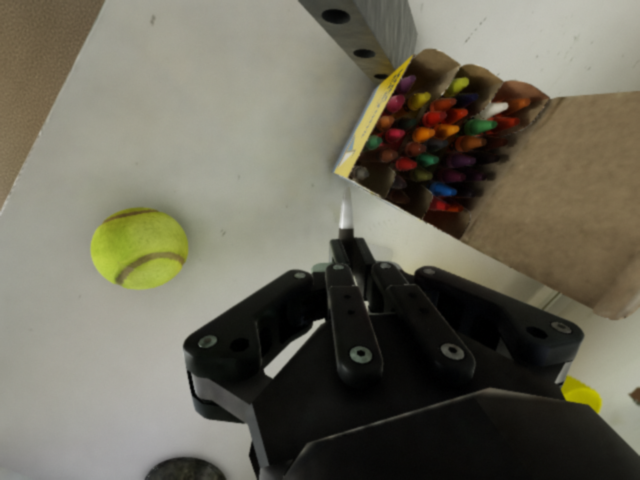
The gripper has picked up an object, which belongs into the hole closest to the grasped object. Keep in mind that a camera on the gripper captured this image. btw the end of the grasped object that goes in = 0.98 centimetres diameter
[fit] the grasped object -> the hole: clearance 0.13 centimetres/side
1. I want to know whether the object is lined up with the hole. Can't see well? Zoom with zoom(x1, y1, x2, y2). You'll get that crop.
zoom(220, 0, 500, 280)
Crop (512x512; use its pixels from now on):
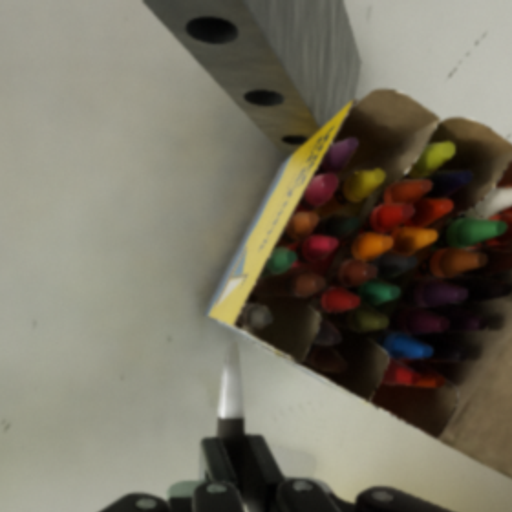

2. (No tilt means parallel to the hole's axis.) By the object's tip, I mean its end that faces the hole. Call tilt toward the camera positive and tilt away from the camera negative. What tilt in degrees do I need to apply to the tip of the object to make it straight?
+7°

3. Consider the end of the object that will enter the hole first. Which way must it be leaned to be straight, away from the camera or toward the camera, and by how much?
Toward the camera, 7°

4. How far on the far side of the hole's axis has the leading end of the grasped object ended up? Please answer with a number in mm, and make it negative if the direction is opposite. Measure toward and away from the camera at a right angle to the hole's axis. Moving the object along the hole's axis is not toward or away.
-5.1

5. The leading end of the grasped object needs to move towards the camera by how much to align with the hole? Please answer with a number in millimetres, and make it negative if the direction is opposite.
-5.1

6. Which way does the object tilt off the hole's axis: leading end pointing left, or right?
left

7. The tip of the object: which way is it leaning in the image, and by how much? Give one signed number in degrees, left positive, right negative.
7°
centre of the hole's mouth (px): x=264, y=98
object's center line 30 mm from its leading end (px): x=231, y=432
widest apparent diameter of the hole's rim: 42 px
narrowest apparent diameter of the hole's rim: 16 px
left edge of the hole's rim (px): x=243, y=96
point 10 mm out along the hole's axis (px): x=259, y=135
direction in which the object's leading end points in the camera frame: [0.00, -0.99, -0.14]

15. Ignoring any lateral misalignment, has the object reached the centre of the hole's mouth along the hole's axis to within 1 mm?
no
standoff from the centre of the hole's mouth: 72.5 mm
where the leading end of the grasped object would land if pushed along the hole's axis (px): x=265, y=91
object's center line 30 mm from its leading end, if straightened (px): x=221, y=429
